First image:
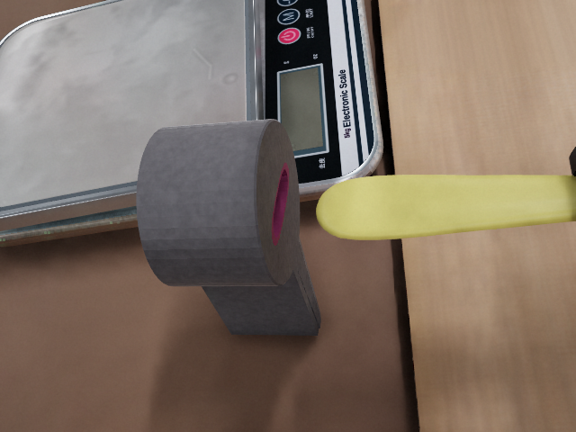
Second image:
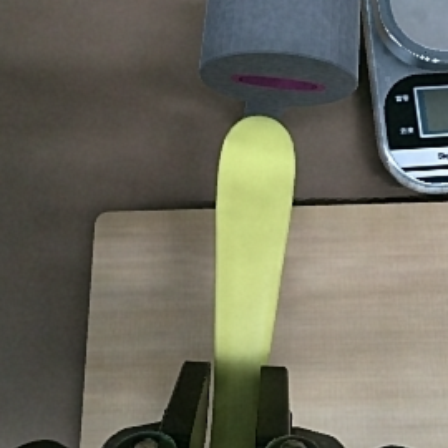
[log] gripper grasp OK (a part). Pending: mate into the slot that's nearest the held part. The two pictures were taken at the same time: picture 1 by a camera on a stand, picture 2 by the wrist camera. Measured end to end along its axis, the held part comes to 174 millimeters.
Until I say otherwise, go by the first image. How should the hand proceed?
Move the part 3 mm toward the top of the picture and 4 mm to the far side. Then push it straight in.

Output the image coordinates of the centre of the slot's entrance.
(280, 202)

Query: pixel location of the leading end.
(316, 209)

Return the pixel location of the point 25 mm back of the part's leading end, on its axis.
(401, 206)

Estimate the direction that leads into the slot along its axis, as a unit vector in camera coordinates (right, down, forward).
[-0.97, 0.03, 0.25]

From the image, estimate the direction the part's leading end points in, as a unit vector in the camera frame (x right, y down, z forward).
[-0.96, 0.04, 0.27]

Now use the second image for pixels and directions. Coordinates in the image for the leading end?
(261, 116)

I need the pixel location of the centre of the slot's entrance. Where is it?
(278, 83)

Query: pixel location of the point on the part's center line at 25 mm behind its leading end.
(254, 195)

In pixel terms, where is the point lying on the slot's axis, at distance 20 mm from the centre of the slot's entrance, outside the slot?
(273, 143)

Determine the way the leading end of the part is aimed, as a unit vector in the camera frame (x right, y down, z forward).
[0.07, -0.95, 0.30]

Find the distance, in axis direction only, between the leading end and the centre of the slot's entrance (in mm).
12 mm

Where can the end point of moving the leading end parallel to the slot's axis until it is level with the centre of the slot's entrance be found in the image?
(264, 80)

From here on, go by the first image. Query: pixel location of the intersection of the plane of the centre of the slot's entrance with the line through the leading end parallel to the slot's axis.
(277, 210)
